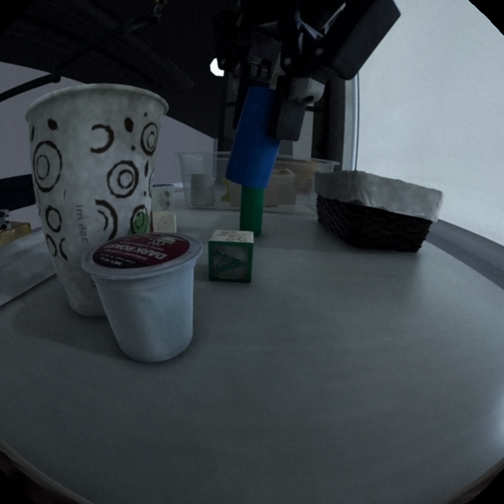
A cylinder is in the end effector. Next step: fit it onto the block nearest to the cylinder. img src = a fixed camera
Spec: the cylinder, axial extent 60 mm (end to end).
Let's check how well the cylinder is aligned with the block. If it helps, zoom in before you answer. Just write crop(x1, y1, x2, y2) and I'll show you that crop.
crop(150, 70, 370, 290)
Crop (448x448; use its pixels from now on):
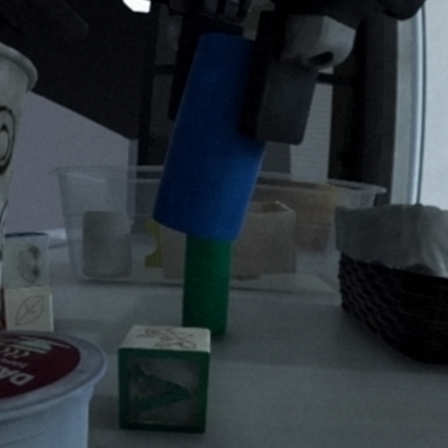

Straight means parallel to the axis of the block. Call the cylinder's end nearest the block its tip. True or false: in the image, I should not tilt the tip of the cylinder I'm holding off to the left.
True

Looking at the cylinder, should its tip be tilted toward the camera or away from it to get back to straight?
toward

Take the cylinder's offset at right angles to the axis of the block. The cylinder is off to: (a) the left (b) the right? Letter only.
b

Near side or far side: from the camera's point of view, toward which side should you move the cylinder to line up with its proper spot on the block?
Far side
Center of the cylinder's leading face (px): (194,226)
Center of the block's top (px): (167,336)
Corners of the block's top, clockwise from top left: (131,324), (210,328), (210,351), (117,347)
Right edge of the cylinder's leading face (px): (238,238)
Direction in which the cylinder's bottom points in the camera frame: [-0.26, 0.85, 0.46]
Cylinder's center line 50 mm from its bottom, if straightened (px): (203,77)
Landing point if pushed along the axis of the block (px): (188,342)
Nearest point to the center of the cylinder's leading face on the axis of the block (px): (171,225)
